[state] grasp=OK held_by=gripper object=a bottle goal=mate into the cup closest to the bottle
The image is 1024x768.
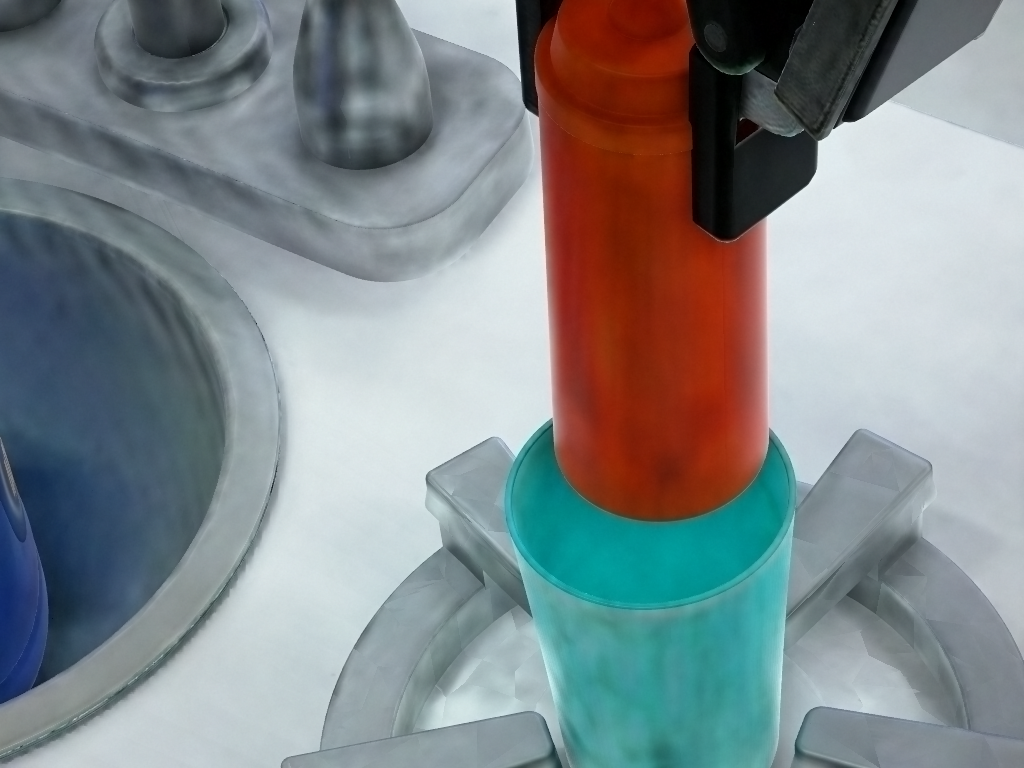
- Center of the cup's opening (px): (649, 493)
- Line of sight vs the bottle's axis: 42°
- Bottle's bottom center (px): (661, 444)
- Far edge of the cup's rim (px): (642, 390)

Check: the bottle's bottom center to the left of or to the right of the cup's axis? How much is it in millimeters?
Right, 3 mm

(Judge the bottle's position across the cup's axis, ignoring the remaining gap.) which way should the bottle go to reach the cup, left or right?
left
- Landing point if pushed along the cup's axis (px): (662, 457)
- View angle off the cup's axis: 40°

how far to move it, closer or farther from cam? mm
closer, 8 mm

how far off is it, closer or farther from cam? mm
farther, 8 mm

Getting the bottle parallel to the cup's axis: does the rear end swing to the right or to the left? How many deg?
Left, 1°
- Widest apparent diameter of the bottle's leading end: 214 px
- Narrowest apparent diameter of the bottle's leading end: 159 px
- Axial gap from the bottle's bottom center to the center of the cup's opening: 3 mm
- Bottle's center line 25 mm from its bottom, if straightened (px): (653, 343)

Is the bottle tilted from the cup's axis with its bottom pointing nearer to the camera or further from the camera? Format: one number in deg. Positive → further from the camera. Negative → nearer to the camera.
0
